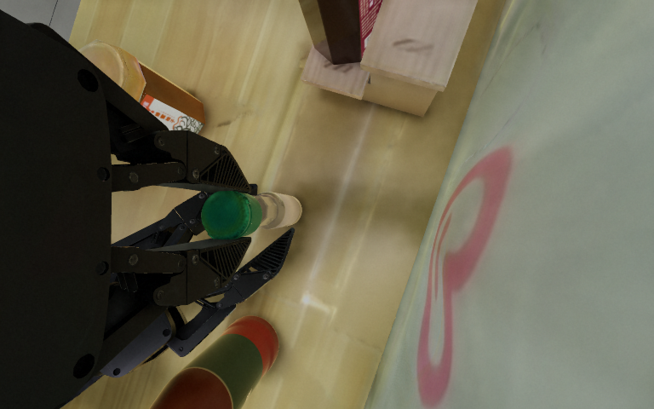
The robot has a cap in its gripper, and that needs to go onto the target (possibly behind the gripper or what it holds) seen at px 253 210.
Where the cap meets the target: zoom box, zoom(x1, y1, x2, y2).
zoom(180, 170, 280, 270)
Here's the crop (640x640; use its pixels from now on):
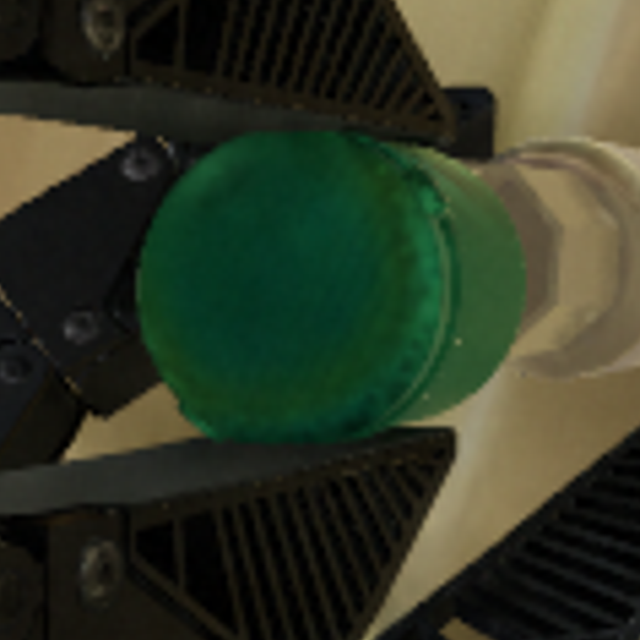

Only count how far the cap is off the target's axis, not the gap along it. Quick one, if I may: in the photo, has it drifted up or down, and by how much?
Down, 3.1 mm

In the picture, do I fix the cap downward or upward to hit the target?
Fix it upward in the picture.

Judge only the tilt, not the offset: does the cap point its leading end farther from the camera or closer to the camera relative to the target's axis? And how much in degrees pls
1° farther

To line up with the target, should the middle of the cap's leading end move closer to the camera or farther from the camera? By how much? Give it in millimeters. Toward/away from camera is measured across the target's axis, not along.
2.4 mm farther
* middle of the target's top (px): (467, 258)
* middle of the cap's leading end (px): (395, 284)
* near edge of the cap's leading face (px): (528, 282)
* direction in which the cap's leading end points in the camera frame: [0.13, 0.02, 0.99]
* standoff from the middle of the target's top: 25.5 mm
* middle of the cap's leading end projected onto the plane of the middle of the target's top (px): (485, 281)
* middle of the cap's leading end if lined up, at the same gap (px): (376, 258)
